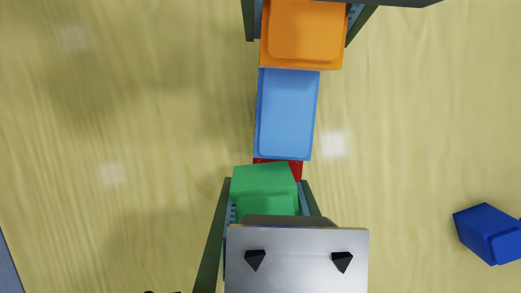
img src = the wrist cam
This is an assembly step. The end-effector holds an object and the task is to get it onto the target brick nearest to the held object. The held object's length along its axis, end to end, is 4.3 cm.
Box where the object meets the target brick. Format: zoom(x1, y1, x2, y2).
zoom(190, 130, 320, 260)
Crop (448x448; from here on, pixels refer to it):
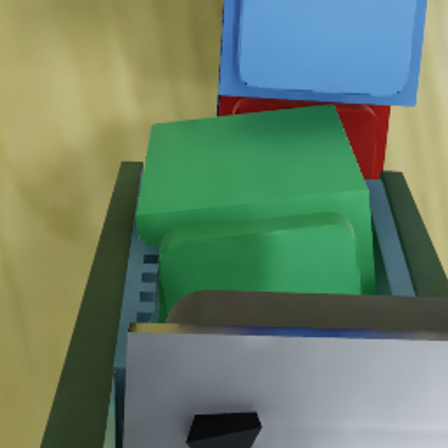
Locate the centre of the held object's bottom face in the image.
(252, 198)
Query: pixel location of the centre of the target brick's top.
(301, 176)
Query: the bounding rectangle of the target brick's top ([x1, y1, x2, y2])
[223, 100, 381, 249]
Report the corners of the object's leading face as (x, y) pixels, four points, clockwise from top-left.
(151, 123), (334, 103), (348, 270), (173, 290)
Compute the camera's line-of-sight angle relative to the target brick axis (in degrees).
21°
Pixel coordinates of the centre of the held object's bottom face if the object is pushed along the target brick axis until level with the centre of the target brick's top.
(251, 184)
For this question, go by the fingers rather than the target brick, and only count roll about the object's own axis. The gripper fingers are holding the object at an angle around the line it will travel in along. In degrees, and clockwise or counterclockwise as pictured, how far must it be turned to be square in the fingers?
9 degrees, clockwise
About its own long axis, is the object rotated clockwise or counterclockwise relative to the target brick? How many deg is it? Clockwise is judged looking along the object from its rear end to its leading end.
counterclockwise, 10°
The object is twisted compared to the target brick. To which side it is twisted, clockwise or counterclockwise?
Counterclockwise
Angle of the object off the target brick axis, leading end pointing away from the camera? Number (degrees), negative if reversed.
-2
